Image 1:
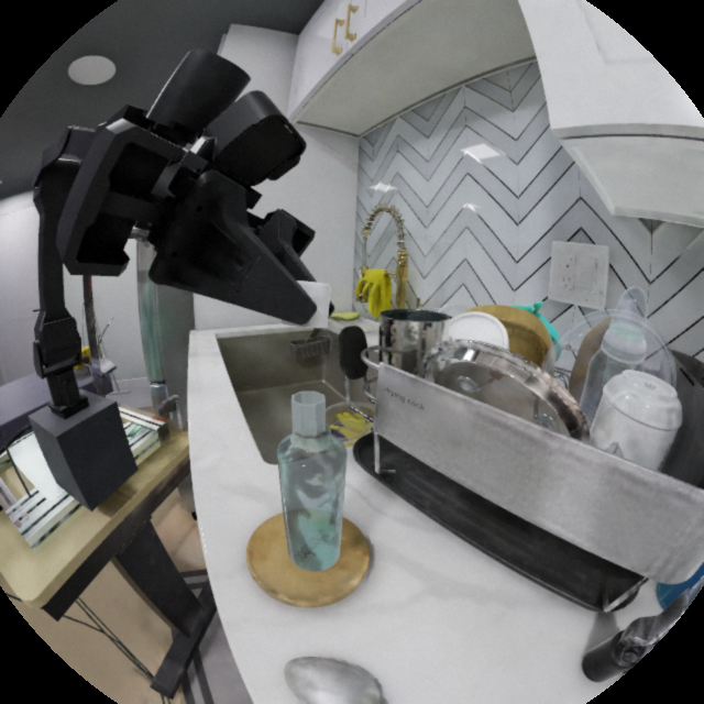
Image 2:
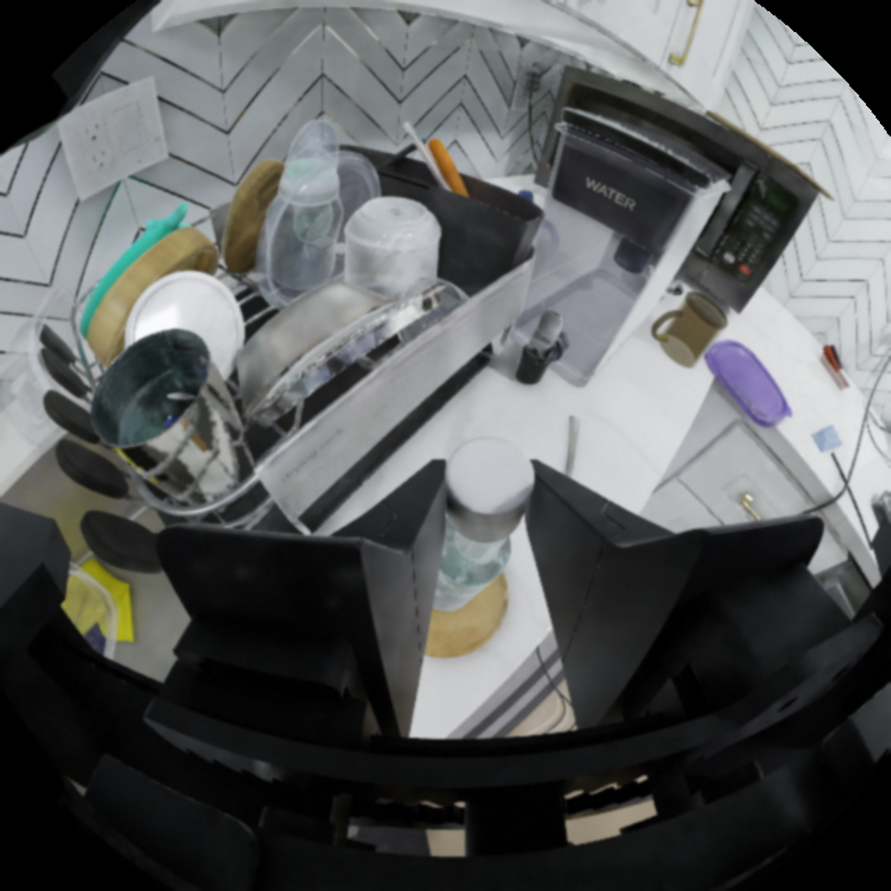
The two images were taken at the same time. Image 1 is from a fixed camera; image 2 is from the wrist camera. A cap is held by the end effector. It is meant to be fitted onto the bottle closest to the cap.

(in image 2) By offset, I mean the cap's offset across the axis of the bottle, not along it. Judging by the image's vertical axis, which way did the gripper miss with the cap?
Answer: Down
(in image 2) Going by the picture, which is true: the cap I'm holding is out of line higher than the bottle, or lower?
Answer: lower
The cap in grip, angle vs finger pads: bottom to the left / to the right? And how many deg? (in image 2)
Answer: Right, 1°
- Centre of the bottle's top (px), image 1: [308, 397]
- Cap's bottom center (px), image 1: [304, 325]
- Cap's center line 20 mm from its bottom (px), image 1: [308, 285]
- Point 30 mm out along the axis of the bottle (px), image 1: [307, 339]
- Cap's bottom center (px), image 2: [484, 506]
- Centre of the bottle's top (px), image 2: [488, 526]
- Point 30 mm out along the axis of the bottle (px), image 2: [509, 495]
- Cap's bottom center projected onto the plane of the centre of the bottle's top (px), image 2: [465, 540]
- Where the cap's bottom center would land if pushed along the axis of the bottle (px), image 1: [304, 389]
